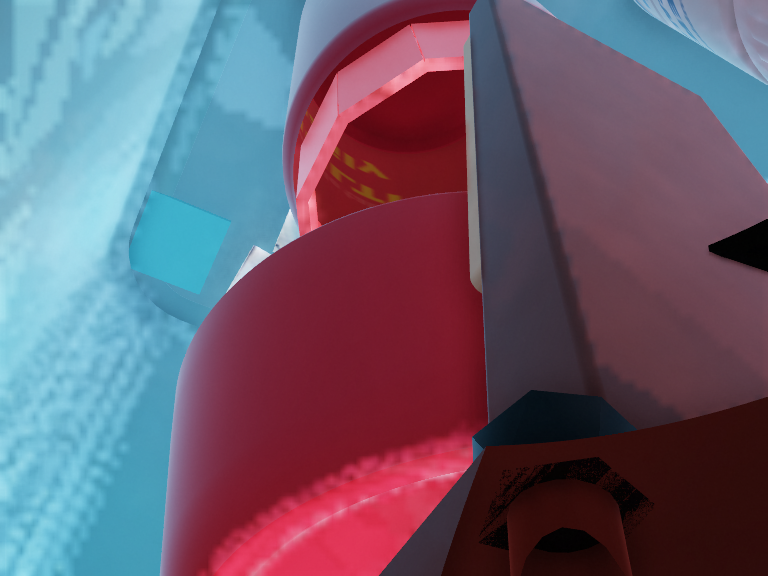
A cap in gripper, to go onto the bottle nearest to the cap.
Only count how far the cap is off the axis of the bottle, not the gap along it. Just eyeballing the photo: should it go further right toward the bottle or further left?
It should go further right.
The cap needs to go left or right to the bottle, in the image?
Right
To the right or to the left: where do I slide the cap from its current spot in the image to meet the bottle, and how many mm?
To the right, 7.8 mm
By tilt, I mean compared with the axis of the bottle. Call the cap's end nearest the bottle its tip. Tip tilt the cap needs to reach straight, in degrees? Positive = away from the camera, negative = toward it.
+13°
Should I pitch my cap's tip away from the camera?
Yes.
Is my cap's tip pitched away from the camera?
No.
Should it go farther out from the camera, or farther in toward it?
Farther in toward the camera, 3.0 mm.
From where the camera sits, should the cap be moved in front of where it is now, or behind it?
in front
